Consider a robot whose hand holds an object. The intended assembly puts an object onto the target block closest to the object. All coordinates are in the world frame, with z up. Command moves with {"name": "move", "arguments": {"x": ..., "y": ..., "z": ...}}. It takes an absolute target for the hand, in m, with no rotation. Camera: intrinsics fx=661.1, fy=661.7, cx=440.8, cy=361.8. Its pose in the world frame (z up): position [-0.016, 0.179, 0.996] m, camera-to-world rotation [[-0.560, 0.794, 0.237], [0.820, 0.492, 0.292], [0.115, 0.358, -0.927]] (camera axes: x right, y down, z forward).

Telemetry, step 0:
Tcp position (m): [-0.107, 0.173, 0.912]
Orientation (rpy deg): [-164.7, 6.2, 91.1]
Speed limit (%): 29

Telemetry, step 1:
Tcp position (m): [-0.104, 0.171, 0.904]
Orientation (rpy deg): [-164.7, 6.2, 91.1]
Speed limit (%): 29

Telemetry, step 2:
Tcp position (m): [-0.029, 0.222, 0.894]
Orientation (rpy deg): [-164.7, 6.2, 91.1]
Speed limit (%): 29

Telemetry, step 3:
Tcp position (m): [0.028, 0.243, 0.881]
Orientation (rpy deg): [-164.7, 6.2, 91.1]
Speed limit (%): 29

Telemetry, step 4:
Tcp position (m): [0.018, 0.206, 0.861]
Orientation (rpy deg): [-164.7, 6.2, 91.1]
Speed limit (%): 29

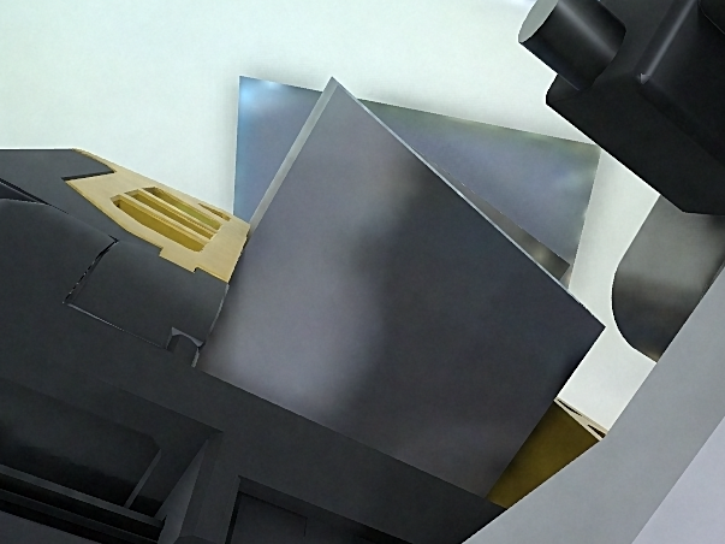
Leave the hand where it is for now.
{"name": "move", "arguments": {"x": 0.018, "y": 0.206, "z": 0.861}}
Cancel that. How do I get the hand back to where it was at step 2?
{"name": "move", "arguments": {"x": -0.029, "y": 0.222, "z": 0.894}}
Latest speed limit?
29%
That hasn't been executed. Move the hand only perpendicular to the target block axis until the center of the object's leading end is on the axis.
{"name": "move", "arguments": {"x": 0.017, "y": 0.215, "z": 0.861}}
